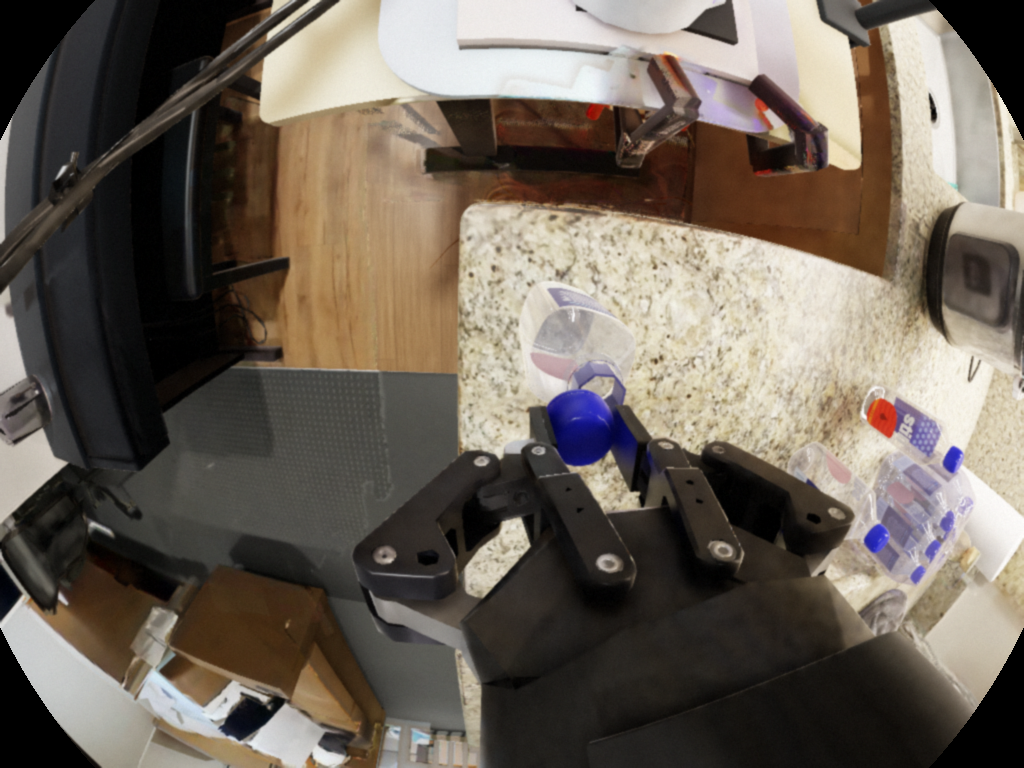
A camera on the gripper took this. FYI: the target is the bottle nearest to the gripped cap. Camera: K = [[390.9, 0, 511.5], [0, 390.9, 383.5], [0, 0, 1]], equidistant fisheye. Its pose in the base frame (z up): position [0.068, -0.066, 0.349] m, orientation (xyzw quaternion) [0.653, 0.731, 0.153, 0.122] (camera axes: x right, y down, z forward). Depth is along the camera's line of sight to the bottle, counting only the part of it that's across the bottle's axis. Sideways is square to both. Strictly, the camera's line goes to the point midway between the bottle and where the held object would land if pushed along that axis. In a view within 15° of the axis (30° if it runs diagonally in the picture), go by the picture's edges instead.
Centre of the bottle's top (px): (601, 397)
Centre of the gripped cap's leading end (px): (575, 417)
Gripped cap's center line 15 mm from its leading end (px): (580, 435)
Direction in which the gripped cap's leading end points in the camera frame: [-0.02, -0.46, 0.89]
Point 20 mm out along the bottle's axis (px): (611, 415)
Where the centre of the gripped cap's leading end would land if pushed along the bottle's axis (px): (570, 403)
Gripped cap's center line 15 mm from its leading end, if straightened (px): (581, 433)

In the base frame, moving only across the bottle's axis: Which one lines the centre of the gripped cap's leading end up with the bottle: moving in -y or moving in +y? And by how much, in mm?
14.8 mm +y

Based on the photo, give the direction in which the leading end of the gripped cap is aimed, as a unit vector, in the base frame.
[-0.08, -0.01, -1.00]

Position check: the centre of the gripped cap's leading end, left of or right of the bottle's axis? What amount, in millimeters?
15.2 mm left

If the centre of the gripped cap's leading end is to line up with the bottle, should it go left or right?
Right

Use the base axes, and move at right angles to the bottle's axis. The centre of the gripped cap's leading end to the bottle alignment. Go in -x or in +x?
-x

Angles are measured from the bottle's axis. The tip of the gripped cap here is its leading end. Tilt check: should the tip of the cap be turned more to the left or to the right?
left

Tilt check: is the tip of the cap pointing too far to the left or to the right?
right

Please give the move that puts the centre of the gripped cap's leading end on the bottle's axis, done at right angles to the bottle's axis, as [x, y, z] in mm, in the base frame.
[-5.1, 14.8, 0.0]

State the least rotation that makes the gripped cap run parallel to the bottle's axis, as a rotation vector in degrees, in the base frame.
[0, -5, 0]
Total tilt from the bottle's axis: 5°
